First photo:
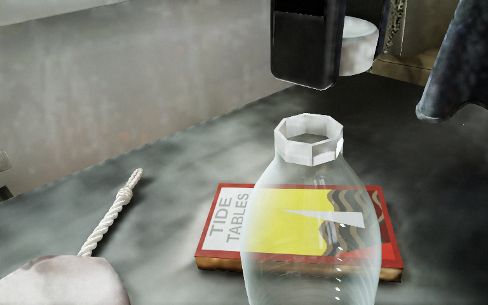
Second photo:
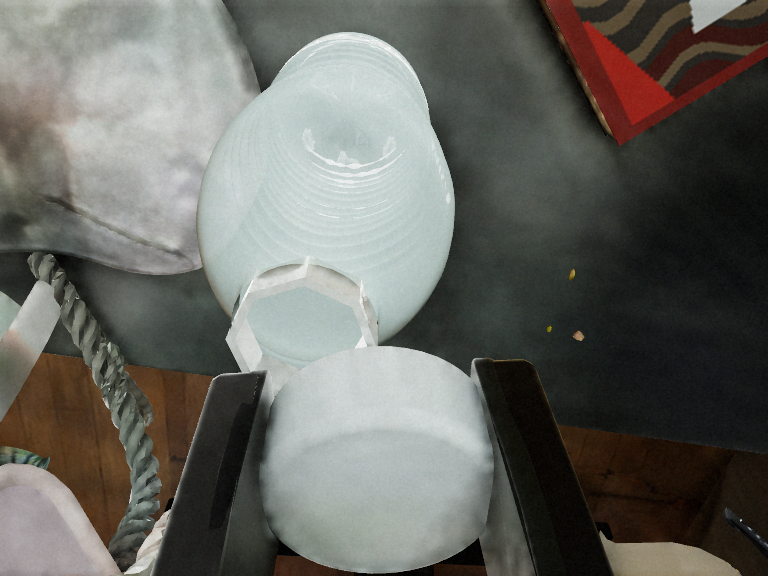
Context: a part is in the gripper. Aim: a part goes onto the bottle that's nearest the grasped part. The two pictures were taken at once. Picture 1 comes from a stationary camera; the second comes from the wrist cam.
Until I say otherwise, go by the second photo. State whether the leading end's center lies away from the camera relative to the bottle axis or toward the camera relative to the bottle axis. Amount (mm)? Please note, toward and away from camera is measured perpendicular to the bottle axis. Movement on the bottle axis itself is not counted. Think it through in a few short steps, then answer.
The second photo: leading end at (379, 431), bottle at (302, 345)
The first photo: leading end at (328, 59), bottle at (308, 127)
Let g be the gap along the axis, d the offset away from the second photo's camera, and s the offset to the right in the second photo
s ≈ 12.3 mm
In the second photo it looks 9.4 mm out along the axis: 0.55 g + 0.83 d - 0.09 s = 9.4
In the first photo it looks 23.9 mm out along the axis: 0.88 g - 0.31 d + 0.37 s = 23.9
Solving: g = 21.4 mm, d = -1.5 mm
Final answer: toward, 1.5 mm
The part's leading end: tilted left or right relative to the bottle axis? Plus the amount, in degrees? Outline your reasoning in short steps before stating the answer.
Leading end at (379, 431)
10 mm back along its center line: (381, 493)
If it were straight, that would be at (379, 486)
The difference has a component of 2.5 px right
At about 8.36 px/mm, that's 2.5 / 8.36 = 0.3 mm
Its tail end leans asin(0.3 / 10) = 2° that way, so its leading end points left
Final answer: left, 2 degrees
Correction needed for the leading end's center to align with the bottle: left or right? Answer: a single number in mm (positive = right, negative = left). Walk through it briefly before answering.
Leading end at (379, 431), bottle at (302, 345)
Gap along the axis ≈ 21.6 mm
Pushed straight on, it lands at (378, 343)
Its miss has a component of 75.2 px right
Scale that way ≈ 6.12 px/mm
Offset = 75.2 / 6.12 = 12.3 mm
Final answer: -12.3
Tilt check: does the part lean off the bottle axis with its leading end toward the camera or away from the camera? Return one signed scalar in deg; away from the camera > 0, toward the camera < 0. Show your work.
If it were straight, the part would be seen about 40° from end-on
It's seen about 47° from end-on
Its tail end leans 47 - 40 = 7° away from the camera, so its leading end points toward the camera
Final answer: -7
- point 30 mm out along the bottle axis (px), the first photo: (308, 44)
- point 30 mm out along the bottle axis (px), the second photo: (277, 479)
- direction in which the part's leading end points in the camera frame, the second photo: [-0.03, -0.56, 0.83]
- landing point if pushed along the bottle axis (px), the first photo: (326, 114)
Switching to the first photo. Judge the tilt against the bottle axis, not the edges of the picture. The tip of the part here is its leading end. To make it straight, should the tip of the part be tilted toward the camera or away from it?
The tip should be tilted 3° toward the camera.
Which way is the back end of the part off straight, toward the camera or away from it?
Toward the camera, by 3°.
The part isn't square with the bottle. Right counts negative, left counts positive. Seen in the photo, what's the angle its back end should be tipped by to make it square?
6°
